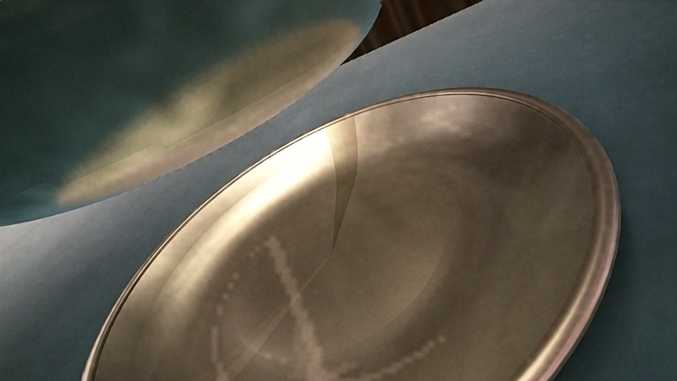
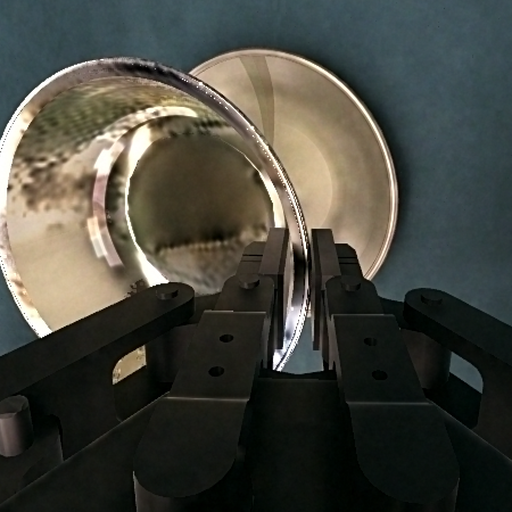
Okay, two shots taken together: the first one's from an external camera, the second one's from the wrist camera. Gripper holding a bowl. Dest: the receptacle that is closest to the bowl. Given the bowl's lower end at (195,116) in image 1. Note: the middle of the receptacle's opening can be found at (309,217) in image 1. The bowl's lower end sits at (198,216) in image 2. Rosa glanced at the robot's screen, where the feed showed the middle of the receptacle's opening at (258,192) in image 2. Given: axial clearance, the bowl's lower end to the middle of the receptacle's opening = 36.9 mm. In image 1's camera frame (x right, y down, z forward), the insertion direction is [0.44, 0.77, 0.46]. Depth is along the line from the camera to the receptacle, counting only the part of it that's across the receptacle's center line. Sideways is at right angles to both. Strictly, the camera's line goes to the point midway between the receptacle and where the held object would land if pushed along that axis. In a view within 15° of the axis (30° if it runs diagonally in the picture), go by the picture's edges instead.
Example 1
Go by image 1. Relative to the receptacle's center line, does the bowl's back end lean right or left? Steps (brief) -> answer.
Leading end at (195,116)
20 mm back along its center line: (143,29)
If it were straight, that would be at (136,32)
The difference has a component of 8.4 px right
At about 4.95 px/mm, that's 8.4 / 4.95 = 1.7 mm
Its back end leans asin(1.7 / 20) = 5° that way, so its leading end points left
Final answer: right

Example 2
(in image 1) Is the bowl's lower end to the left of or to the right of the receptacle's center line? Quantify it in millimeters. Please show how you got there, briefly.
Leading end at (195,116), receptacle at (309,217)
Gap along the axis ≈ 36.9 mm
Pushed straight in, it lands at (278,230)
Its miss has a component of 32.7 px left
Scale that way ≈ 3.7 px/mm
Offset = 32.7 / 3.7 = 8.8 mm
Final answer: left, 8.8 mm
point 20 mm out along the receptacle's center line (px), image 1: (270,157)
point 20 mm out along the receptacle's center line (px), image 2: (237,203)
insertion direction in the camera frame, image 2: [0.39, -0.24, 0.89]
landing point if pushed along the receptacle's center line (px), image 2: (242,193)
